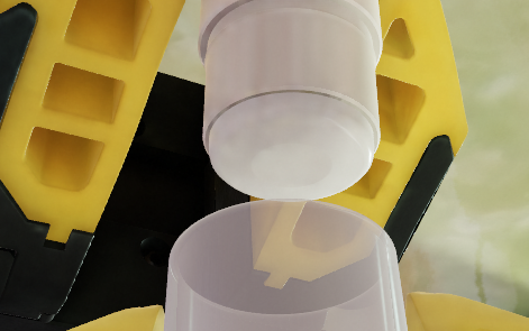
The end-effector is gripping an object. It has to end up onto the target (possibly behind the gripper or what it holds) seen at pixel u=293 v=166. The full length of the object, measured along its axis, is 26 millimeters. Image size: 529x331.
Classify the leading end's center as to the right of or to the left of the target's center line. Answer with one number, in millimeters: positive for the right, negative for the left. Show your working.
Leading end at (282, 262), target at (293, 166)
Gap along the axis ≈ 14.1 mm
Pushed straight on, it lands at (279, 158)
Its miss has a component of 13.3 px to the left
Scale that way ≈ 8.13 px/mm
Offset = 13.3 / 8.13 = 1.6 mm
Answer: -1.6

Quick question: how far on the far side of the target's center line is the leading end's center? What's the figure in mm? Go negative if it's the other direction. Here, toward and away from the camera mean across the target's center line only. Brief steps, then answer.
Leading end at (282, 262), target at (293, 166)
Gap along the axis ≈ 14.1 mm
Pushed straight on, it lands at (279, 158)
Its miss has a component of 8.7 px nearer to the camera
Scale that way ≈ 4.48 px/mm
Offset = 8.7 / 4.48 = 1.9 mm
Answer: -1.9

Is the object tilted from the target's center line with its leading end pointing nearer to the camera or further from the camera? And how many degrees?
5° further
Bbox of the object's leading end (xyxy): [169, 196, 395, 317]
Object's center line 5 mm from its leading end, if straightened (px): (283, 304)
